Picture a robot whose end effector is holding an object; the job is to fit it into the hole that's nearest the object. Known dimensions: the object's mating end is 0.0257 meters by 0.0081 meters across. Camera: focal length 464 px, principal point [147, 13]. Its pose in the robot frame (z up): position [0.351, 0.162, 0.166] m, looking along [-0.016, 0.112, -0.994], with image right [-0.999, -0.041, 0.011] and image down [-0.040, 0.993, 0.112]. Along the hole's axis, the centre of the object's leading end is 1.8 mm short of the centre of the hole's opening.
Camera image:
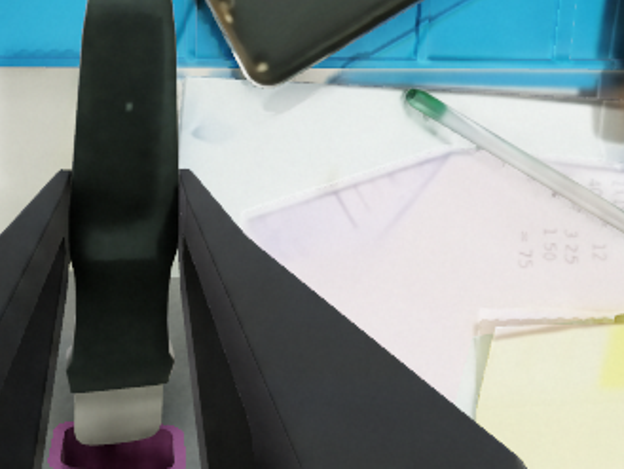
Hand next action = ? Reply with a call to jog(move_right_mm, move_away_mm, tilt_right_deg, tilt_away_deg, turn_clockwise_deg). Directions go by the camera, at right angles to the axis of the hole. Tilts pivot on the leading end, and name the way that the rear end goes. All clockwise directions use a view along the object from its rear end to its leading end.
jog(0.1, 0.4, 1, -1, 8)
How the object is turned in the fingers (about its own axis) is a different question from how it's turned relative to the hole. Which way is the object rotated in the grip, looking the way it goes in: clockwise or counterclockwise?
counterclockwise
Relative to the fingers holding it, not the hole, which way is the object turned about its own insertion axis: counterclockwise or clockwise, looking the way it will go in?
Counterclockwise
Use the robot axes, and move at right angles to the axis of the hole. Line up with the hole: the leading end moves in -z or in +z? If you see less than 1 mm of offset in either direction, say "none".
none
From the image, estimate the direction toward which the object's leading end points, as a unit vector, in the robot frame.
[-0.01, 1.00, 0.01]
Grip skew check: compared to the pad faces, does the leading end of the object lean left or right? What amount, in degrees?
left, 1.2 degrees
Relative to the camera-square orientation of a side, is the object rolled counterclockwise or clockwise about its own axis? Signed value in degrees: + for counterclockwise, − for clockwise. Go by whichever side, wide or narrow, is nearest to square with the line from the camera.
+6.2
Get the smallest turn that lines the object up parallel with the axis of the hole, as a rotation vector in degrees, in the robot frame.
[-1, 0, -1]
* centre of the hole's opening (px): [118, 446]
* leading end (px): [118, 442]
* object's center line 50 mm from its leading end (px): [123, 250]
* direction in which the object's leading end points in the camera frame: [-0.03, 0.99, 0.10]
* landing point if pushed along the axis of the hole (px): [117, 448]
